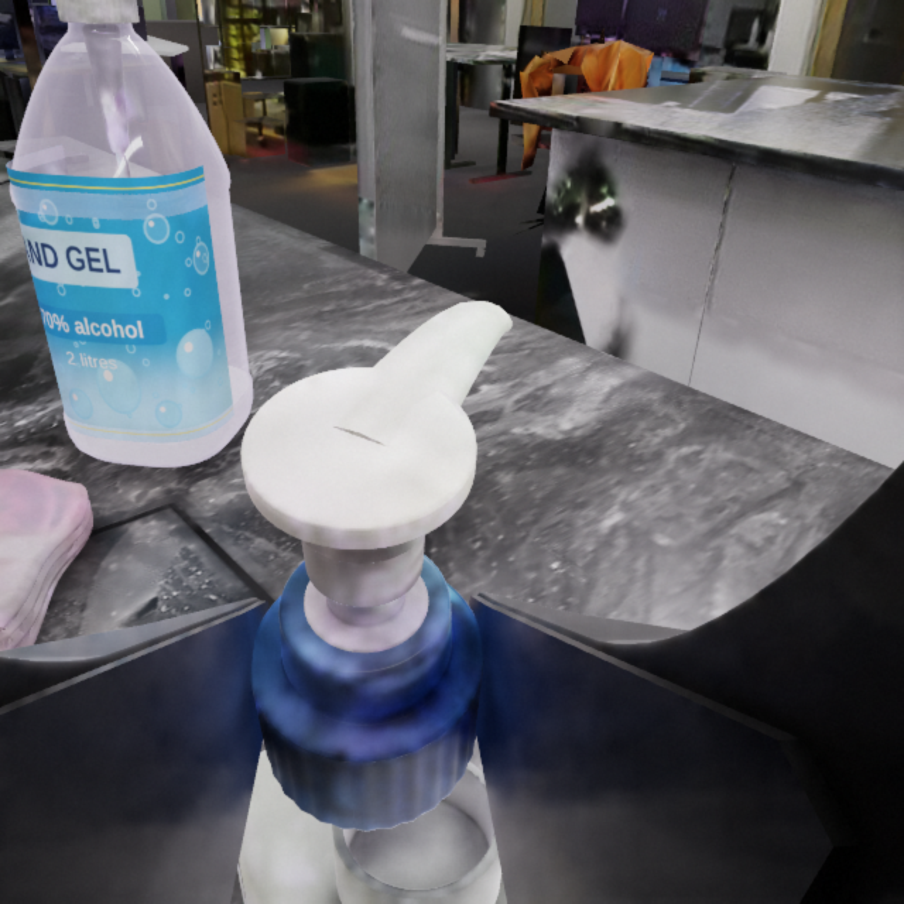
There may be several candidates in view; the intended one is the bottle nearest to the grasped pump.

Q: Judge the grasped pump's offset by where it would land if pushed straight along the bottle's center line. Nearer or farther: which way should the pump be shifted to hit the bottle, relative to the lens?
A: Nearer

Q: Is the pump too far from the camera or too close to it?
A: Too far from the camera, by 3.2 mm.

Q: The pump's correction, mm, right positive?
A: 6.8 mm

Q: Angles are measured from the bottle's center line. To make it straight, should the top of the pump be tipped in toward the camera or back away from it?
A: It should be tipped 14 degrees back away from the camera.
